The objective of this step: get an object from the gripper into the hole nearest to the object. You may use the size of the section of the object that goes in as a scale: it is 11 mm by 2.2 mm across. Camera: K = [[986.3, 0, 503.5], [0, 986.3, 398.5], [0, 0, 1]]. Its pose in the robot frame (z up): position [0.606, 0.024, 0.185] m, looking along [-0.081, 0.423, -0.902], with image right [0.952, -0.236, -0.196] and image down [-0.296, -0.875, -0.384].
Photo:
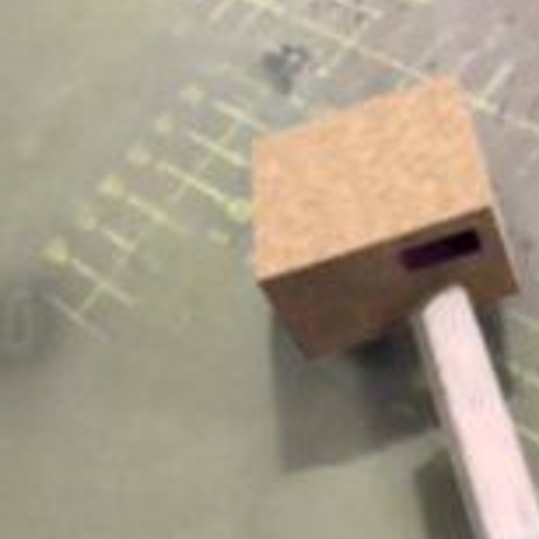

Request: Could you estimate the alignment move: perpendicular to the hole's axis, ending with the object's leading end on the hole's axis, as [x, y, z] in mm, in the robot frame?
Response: [3.3, 1.2, 4.3]

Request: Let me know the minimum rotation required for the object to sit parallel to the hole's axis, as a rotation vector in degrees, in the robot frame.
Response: [-5, -1, -4]

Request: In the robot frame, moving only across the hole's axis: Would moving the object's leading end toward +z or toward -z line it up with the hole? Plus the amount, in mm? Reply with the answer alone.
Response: +z, 4.3 mm

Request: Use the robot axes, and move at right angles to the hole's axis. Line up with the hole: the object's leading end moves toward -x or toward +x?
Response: +x

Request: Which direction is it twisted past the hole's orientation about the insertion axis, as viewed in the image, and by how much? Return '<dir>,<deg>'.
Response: counterclockwise,14

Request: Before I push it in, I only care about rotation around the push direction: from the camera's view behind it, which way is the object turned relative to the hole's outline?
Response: Counterclockwise

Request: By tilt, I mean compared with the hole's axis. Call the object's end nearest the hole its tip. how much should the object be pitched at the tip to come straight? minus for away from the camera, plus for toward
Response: -4°

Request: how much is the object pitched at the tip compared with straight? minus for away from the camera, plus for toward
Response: +4°

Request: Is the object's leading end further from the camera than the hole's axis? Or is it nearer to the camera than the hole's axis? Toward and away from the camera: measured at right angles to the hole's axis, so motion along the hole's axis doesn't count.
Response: further

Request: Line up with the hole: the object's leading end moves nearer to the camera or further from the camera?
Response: nearer

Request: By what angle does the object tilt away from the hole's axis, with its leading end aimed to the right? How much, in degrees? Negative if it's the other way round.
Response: -5

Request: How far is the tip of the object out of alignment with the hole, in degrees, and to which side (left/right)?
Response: 5 degrees, left
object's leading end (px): (434, 293)
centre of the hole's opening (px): (440, 250)
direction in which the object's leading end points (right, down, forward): [-0.27, -0.77, 0.58]
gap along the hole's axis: 5.2 mm
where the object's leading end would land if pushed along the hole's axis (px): (430, 273)
